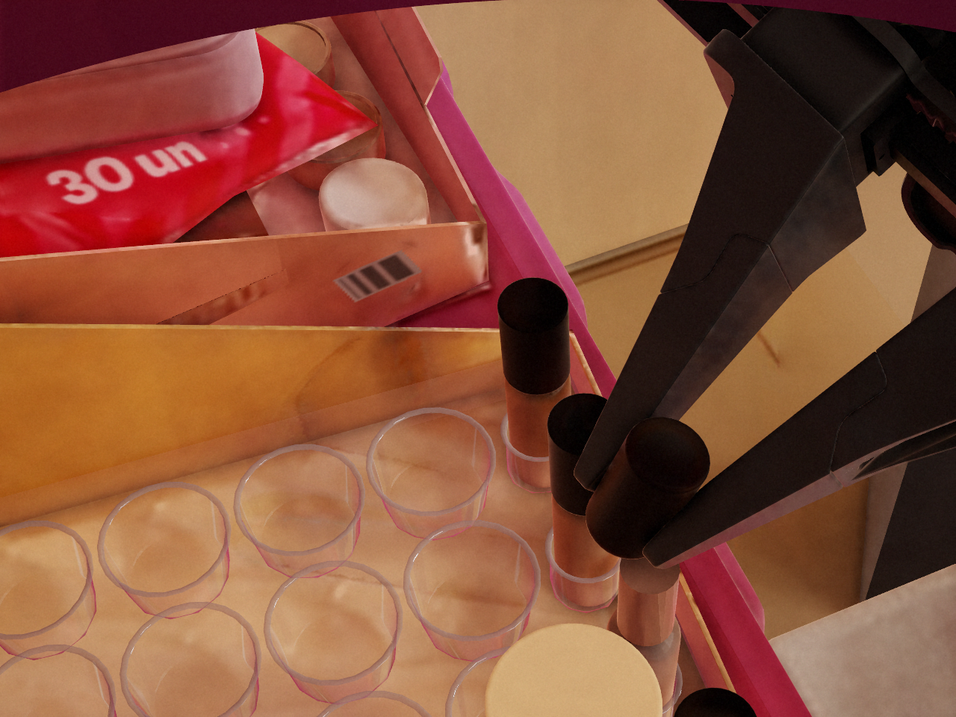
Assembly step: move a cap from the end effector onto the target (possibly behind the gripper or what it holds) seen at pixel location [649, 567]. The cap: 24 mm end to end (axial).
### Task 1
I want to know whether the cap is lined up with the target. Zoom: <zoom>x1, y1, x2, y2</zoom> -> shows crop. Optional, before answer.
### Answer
<zoom>490, 420, 710, 640</zoom>
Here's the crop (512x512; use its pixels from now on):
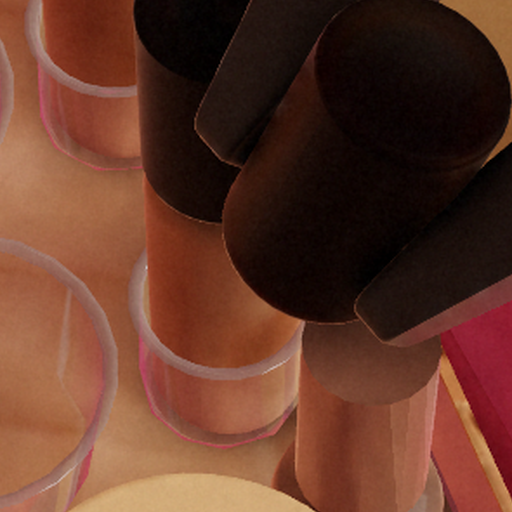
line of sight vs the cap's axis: 35°
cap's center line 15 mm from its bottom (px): (374, 142)
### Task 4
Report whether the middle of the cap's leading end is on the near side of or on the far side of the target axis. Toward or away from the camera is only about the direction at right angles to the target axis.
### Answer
far side
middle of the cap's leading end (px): (312, 241)
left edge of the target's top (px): (300, 337)
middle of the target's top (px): (371, 343)
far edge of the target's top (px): (375, 283)
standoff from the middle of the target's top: 13 mm
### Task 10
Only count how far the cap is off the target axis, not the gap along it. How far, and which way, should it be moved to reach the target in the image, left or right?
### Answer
5 mm right
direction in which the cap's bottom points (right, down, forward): [-0.23, 0.56, 0.79]
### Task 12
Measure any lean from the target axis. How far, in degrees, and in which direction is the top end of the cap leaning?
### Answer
16° to the right
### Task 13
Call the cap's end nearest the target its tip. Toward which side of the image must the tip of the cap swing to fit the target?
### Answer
Right
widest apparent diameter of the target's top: 142 px
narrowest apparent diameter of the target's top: 121 px
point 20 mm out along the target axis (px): (382, 208)
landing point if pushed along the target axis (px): (307, 328)
